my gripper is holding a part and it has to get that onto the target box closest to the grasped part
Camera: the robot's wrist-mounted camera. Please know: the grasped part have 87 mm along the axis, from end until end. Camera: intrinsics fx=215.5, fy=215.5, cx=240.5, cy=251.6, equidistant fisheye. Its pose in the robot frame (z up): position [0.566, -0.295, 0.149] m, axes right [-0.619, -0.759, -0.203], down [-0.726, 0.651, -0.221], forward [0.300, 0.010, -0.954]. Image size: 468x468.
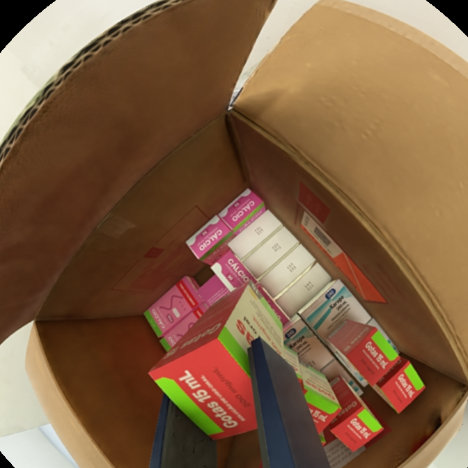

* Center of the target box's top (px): (264, 312)
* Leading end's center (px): (247, 314)
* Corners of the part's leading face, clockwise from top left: (212, 303), (250, 278), (282, 323), (244, 345)
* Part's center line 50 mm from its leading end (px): (234, 349)
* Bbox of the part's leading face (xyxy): [212, 278, 282, 345]
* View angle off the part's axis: 22 degrees
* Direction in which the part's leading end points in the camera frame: [0.15, -0.07, 0.99]
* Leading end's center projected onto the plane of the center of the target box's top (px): (263, 308)
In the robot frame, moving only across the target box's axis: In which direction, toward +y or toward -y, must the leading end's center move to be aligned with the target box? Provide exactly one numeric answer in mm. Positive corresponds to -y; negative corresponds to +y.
-3
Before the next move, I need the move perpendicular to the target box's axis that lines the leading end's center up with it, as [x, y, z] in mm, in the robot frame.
[-4.9, 2.7, 0.0]
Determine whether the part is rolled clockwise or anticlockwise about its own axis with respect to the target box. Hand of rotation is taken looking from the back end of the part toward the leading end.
Clockwise
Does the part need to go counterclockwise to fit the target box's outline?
Yes
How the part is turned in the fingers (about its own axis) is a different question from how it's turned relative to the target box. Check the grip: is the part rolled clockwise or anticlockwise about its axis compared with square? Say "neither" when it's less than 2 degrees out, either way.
neither
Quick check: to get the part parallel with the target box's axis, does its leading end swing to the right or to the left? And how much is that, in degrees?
Right, 2 degrees
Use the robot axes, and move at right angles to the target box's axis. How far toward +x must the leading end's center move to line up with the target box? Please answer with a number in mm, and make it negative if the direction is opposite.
-5
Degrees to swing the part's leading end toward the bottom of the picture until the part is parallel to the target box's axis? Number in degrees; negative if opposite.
+17
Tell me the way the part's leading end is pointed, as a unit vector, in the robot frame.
[0.26, -0.15, -0.95]
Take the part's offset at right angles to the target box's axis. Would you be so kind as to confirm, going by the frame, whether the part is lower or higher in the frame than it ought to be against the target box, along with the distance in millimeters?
Higher, 6 mm
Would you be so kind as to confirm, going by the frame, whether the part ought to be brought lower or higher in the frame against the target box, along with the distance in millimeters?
Lower, 6 mm
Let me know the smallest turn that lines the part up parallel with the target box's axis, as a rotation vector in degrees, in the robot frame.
[9, 15, 0]
